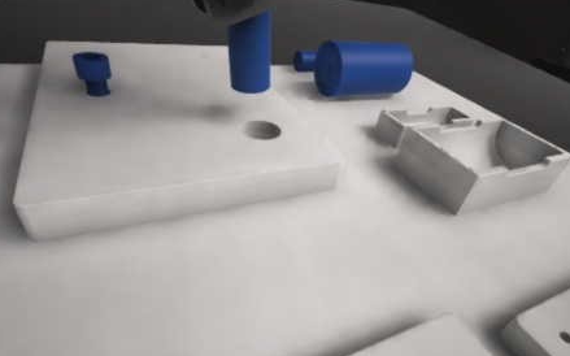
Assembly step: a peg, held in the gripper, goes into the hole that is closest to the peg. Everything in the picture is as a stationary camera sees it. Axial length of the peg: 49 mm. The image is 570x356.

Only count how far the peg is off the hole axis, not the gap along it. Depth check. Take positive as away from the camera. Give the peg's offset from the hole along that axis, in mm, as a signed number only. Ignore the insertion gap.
+9.6
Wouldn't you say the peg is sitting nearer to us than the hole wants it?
No
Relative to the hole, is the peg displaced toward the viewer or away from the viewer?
Away from the viewer
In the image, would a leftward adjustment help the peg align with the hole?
No
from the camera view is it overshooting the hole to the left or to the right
to the left
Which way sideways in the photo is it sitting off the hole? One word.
left
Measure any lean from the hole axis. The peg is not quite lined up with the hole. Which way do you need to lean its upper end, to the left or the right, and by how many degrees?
To the right, 6°
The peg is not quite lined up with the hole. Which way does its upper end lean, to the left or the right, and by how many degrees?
To the left, 6°
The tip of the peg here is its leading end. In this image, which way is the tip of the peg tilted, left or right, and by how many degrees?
Right, 6 degrees
